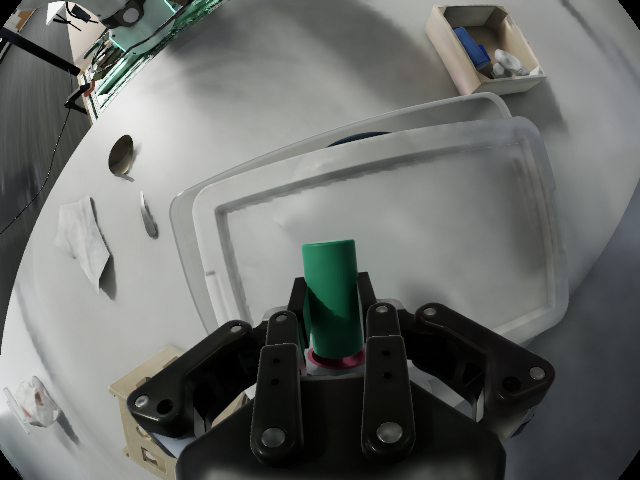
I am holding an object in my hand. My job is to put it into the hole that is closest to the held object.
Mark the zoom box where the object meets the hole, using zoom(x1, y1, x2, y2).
zoom(250, 220, 430, 400)
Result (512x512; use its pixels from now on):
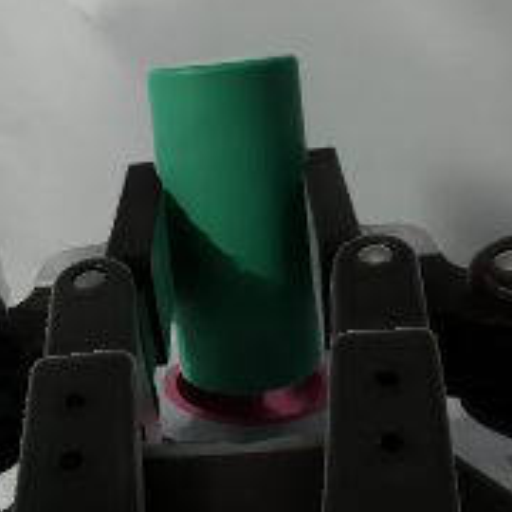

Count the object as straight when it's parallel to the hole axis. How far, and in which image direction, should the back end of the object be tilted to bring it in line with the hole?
6° to the right

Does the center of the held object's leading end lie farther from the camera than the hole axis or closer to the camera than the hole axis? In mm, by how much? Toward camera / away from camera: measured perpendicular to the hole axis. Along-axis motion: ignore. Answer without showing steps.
0 mm

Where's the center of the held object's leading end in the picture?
(250, 364)

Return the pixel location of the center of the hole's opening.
(250, 382)

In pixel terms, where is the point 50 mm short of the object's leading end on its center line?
(227, 120)

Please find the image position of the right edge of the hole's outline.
(325, 383)

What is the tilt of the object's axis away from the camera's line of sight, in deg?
65°

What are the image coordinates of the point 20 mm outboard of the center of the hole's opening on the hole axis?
(253, 292)

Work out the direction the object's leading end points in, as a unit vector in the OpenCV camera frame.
[0.10, 0.99, 0.03]

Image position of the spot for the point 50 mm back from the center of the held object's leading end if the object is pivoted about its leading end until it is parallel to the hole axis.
(256, 119)

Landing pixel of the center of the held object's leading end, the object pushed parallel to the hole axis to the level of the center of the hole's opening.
(250, 382)
